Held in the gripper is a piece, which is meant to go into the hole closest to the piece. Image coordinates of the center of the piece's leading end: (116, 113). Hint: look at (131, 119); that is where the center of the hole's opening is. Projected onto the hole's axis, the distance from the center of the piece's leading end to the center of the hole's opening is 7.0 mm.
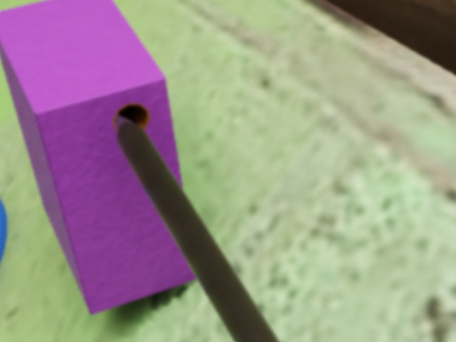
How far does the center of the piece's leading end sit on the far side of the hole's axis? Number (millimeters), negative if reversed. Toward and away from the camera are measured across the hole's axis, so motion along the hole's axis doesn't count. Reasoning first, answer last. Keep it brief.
Leading end at (116, 113), hole at (131, 119)
Gap along the axis ≈ 7.0 mm
Pushed straight in, it lands at (106, 96)
Its miss has a component of 32.8 px toward the camera
Scale that way ≈ 4.07 px/mm
Offset = 32.8 / 4.07 = 8.1 mm
Final answer: -8.1
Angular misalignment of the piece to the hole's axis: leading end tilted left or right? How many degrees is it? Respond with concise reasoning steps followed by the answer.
Leading end at (116, 113)
50 mm back along its center line: (205, 259)
If it were straight, that would be at (204, 263)
The difference has a component of 2.9 px right
At about 6.0 px/mm, that's 2.9 / 6.0 = 0.5 mm
Its rear end leans asin(0.5 / 50) = 1° that way, so its leading end points left
Final answer: left, 1 degree
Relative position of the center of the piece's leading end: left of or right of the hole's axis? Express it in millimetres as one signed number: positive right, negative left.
-2.0
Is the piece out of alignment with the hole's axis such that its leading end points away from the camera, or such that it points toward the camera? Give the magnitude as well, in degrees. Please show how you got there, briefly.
If it were straight, the piece would be seen about 35° from end-on
It's seen about 34° from end-on
Its rear end leans 35 - 34 = 1° toward the camera, so its leading end points away from the camera
Final answer: away, 1 degree
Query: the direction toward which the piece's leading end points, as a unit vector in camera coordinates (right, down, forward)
[-0.44, -0.60, 0.67]
